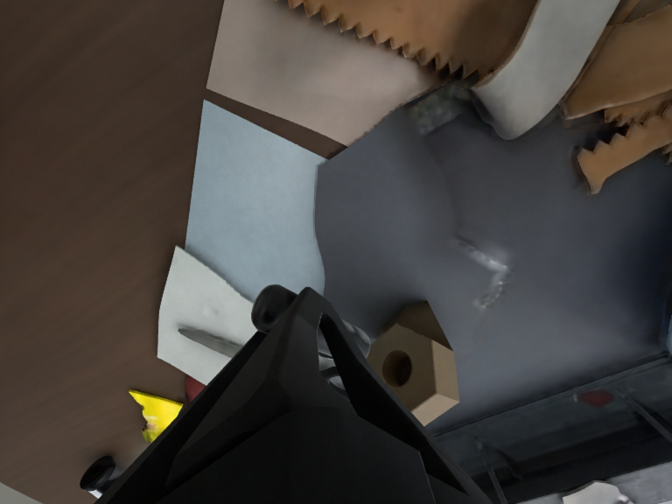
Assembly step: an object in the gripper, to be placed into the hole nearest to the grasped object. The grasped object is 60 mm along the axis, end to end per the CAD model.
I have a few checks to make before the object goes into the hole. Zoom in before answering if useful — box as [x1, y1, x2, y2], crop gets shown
[290, 280, 460, 450]
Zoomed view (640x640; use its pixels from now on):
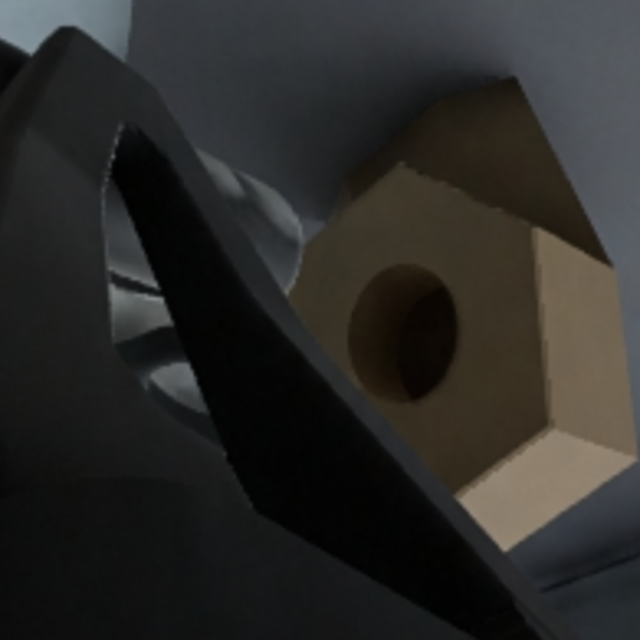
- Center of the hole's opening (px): (400,331)
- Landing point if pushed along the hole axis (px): (395,312)
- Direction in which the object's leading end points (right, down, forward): [0.64, 0.47, 0.61]
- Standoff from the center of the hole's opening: 30.3 mm
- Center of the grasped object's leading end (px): (263,258)

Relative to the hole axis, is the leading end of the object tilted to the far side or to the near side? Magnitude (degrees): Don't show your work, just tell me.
3.5° to the far side
